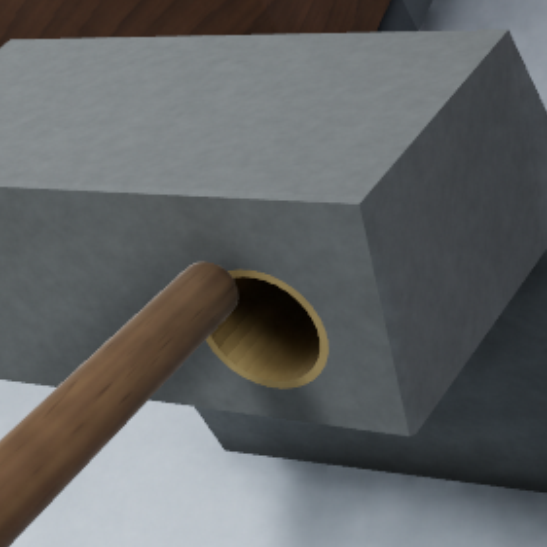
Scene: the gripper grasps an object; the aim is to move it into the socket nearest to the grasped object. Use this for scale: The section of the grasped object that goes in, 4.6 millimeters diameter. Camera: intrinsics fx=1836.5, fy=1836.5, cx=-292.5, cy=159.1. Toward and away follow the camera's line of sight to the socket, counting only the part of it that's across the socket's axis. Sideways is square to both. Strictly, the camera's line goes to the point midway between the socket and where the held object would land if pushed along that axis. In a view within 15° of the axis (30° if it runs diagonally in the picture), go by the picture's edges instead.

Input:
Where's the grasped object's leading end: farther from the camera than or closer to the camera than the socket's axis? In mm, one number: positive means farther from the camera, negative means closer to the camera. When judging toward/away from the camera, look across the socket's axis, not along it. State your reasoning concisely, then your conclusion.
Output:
Leading end at (214, 284), socket at (261, 329)
Gap along the axis ≈ 1.2 mm
Pushed straight in, it lands at (222, 275)
Its miss has a component of 17.2 px closer to the camera
Scale that way ≈ 10.41 px/mm
Offset = 17.2 / 10.41 = 1.7 mm
=> -1.7

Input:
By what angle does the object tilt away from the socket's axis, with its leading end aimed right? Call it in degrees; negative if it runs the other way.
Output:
2

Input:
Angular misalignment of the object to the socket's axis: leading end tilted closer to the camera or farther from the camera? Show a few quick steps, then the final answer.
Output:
Leading end at (214, 284)
20 mm back along its center line: (65, 431)
If it were straight, that would be at (69, 445)
The difference has a component of 7.1 px closer to the camera
At about 10.2 px/mm, that's 7.1 / 10.2 = 0.7 mm
Its rear end leans asin(0.7 / 20) = 2° that way, so its leading end points farther from the camera
=> farther

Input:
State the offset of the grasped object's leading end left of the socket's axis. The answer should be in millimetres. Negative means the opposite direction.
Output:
4.4

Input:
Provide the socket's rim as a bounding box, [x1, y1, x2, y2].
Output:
[205, 276, 319, 381]

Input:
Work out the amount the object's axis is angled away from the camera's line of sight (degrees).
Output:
41 degrees

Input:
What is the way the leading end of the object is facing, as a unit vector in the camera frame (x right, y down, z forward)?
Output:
[0.65, -0.43, 0.63]

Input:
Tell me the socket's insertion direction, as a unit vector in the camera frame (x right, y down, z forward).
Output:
[0.63, -0.47, 0.62]
